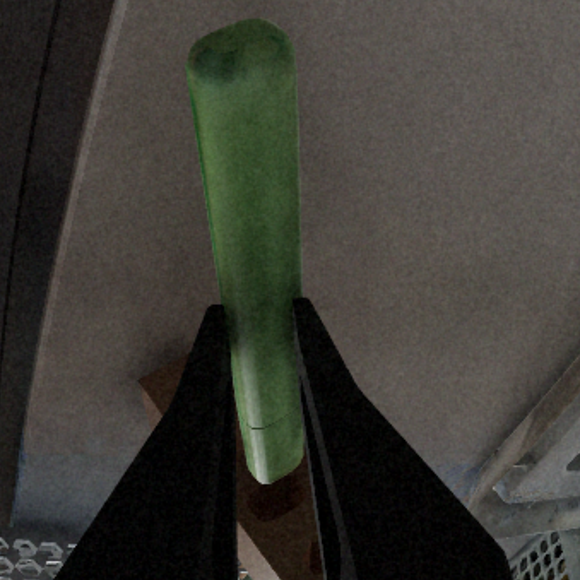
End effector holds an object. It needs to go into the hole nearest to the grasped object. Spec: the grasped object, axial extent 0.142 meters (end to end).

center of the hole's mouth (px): (276, 497)
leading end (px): (275, 466)
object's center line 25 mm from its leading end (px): (272, 426)
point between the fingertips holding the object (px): (259, 318)
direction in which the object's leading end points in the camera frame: [0.07, 0.57, 0.82]
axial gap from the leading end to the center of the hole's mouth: 19.7 mm
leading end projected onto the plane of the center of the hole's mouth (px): (277, 498)
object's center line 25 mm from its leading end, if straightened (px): (273, 418)
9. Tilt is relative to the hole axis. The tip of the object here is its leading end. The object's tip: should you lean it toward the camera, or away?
toward
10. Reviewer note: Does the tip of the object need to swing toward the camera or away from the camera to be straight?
The tip needs to swing 6° toward the camera.
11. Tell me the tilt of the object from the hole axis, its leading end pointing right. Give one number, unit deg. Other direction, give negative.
1
